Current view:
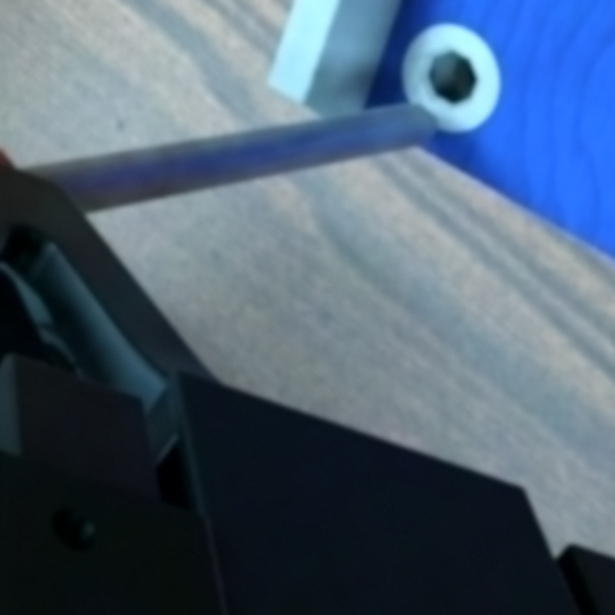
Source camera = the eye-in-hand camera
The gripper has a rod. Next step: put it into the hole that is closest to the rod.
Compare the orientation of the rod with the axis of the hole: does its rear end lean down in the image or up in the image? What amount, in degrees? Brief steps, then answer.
Leading end at x=430, y=121
50 mm back along its center line: x=262, y=152
If it were straight, that would be at x=257, y=147
The difference has a component of 6.0 px down in the image
At about 6.87 px/mm, that's 6.0 / 6.87 = 0.9 mm
Its rear end leans asin(0.9 / 50) = 1° that way, so its leading end points up in the image
Answer: 1 deg down

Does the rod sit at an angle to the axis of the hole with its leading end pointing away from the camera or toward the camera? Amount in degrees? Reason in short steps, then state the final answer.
Leading end at x=430, y=121
50 mm back along its center line: x=262, y=152
If it were straight, that would be at x=257, y=147
The difference has a component of 3.8 px toward the camera
At about 5.43 px/mm, that's 3.8 / 5.43 = 0.7 mm
Its rear end leans asin(0.7 / 50) = 1° that way, so its leading end points away from the camera
Answer: 1 deg away

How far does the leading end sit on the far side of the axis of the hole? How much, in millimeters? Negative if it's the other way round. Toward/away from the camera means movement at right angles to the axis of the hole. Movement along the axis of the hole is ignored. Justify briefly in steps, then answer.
Leading end at x=430, y=121, hole at x=449, y=77
Gap along the axis ≈ 1.4 mm
Pushed straight in, it lands at x=434, y=121
Its miss has a component of 22.9 px away from the camera
Scale that way ≈ 5.2 px/mm
Offset = 22.9 / 5.2 = 4.4 mm
Answer: 4.4

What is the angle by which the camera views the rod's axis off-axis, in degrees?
30

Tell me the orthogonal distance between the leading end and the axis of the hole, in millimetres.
8.1
